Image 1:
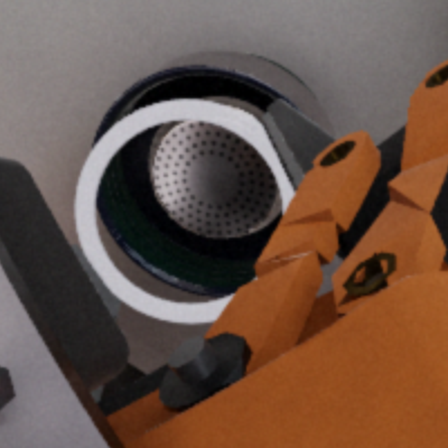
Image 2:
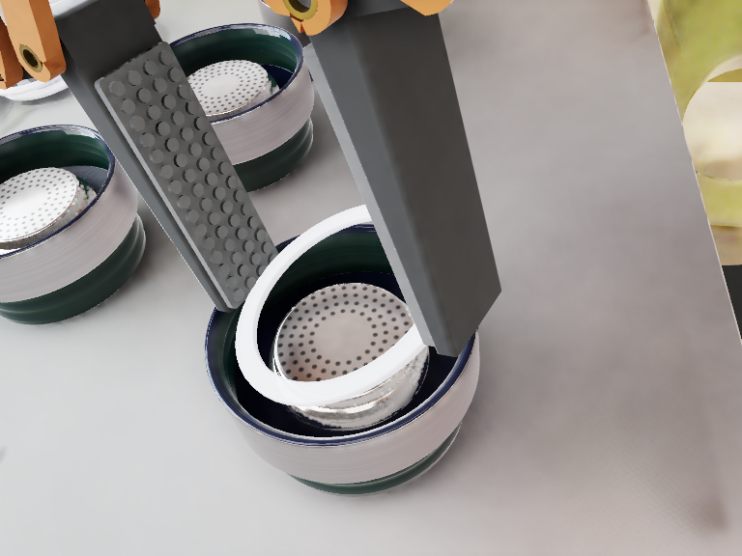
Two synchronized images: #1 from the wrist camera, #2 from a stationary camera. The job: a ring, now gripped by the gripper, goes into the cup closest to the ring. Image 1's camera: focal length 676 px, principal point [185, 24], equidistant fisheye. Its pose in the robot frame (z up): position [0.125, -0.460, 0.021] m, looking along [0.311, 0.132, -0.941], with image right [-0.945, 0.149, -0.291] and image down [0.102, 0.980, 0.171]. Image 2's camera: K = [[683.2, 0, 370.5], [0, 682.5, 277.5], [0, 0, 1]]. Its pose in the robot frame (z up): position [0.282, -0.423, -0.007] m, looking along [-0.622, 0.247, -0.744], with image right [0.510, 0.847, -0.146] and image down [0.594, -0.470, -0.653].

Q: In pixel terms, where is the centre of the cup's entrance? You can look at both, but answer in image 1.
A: [206, 189]
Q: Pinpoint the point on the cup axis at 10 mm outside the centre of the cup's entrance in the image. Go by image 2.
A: [330, 294]
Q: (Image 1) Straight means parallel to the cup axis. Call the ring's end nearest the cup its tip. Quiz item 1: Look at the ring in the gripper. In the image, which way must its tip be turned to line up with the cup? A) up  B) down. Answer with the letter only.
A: A
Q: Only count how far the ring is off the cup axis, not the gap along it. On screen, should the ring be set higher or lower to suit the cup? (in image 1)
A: higher
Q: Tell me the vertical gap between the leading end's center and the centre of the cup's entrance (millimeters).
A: 9.9
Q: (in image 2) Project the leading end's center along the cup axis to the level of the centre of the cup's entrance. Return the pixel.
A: [351, 322]
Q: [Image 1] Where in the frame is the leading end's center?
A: [187, 213]
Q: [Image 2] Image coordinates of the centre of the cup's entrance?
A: [338, 320]
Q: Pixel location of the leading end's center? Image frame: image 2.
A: [344, 296]
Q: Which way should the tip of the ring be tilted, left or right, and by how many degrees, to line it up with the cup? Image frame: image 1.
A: Right, 9 degrees
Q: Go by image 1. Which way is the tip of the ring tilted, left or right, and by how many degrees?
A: Left, 9 degrees
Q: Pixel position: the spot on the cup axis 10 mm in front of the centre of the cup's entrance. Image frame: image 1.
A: [196, 205]
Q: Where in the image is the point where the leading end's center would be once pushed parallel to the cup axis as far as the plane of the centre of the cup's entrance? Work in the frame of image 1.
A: [198, 198]
